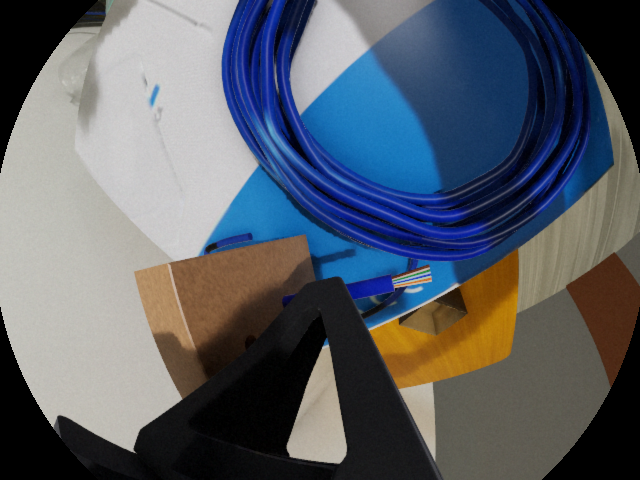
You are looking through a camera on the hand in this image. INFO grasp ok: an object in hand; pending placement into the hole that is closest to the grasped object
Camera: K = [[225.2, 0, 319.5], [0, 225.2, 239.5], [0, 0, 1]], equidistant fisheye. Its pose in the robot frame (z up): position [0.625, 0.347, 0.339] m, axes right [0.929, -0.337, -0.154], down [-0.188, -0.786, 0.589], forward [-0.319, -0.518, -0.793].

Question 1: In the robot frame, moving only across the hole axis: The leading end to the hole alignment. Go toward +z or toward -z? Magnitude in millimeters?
17 mm +z
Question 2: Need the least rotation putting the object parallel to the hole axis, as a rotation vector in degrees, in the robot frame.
[0, 0, -5]
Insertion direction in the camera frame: [-0.93, 0.19, 0.32]
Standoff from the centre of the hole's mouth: 14 mm
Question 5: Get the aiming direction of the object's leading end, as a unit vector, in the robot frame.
[-1.00, -0.09, 0.00]
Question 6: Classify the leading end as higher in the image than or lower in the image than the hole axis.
Higher
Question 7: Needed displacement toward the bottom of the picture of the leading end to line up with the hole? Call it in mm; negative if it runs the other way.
17
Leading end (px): (286, 302)
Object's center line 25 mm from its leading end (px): (345, 292)
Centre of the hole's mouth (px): (251, 344)
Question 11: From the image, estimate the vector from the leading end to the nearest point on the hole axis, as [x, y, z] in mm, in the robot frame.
[0.0, -5.1, 16.9]
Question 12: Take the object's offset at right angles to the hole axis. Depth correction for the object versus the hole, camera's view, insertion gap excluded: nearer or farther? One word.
nearer
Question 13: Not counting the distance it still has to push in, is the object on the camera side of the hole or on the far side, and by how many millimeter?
On the far side, 5 mm.
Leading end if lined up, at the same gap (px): (281, 345)
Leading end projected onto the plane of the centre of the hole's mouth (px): (257, 304)
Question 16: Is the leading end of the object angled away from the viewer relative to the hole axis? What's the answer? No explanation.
Yes
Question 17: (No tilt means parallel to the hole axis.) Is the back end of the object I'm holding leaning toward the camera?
Yes.
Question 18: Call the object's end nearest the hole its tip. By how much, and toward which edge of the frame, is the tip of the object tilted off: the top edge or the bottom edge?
3° toward the bottom edge
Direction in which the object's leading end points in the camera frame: [-0.90, 0.26, 0.36]
